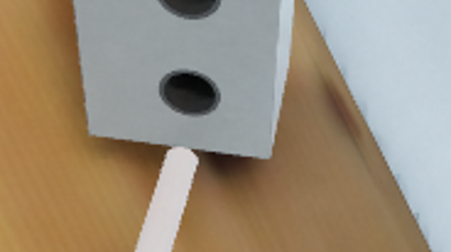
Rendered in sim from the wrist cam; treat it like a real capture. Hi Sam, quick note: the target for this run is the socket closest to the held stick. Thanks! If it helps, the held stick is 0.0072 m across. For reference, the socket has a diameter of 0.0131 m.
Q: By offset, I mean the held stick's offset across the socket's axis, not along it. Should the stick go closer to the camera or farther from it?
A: Farther
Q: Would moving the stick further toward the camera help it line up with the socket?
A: No
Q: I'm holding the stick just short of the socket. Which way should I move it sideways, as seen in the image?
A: Left.
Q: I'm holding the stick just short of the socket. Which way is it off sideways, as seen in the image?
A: Right.
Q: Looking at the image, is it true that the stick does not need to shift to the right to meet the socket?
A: Yes
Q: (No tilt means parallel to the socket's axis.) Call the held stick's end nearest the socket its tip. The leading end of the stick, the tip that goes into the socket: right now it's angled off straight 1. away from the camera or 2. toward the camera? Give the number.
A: 2
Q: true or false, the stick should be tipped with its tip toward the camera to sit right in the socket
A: false
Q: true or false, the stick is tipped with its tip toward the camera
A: true
